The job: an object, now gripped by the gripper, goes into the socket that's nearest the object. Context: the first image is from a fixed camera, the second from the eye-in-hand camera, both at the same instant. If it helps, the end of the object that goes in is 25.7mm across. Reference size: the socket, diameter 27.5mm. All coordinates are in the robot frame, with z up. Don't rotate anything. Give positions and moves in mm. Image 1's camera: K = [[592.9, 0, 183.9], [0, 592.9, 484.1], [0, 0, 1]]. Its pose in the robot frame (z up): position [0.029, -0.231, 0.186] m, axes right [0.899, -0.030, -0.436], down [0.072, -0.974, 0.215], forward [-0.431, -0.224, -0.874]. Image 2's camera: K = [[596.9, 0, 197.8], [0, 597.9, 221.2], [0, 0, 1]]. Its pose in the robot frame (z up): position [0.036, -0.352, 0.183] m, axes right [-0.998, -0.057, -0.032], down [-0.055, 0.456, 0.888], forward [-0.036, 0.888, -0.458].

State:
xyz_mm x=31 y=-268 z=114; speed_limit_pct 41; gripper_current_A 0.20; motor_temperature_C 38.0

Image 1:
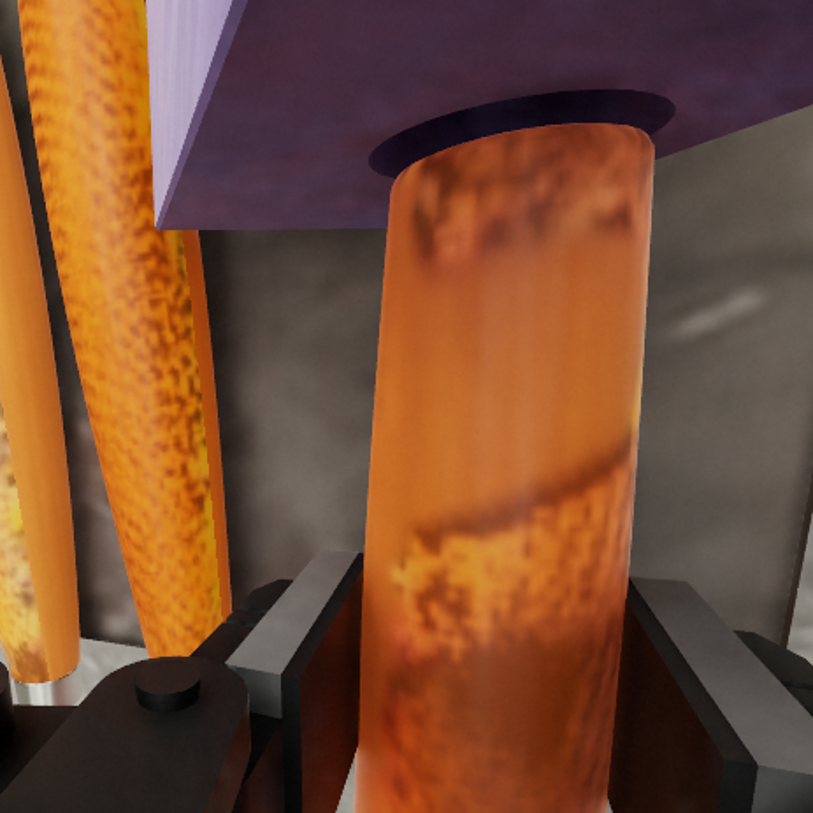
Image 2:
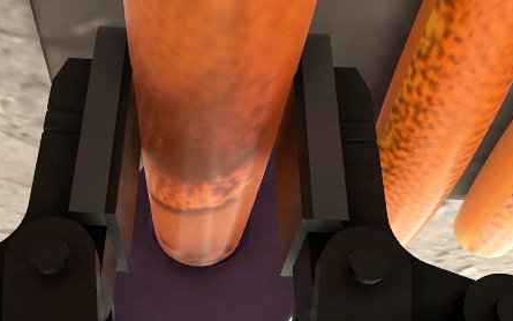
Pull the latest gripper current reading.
0.20 A
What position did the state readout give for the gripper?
x=31 y=-268 z=114
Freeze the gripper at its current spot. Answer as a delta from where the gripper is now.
x=0 y=0 z=0
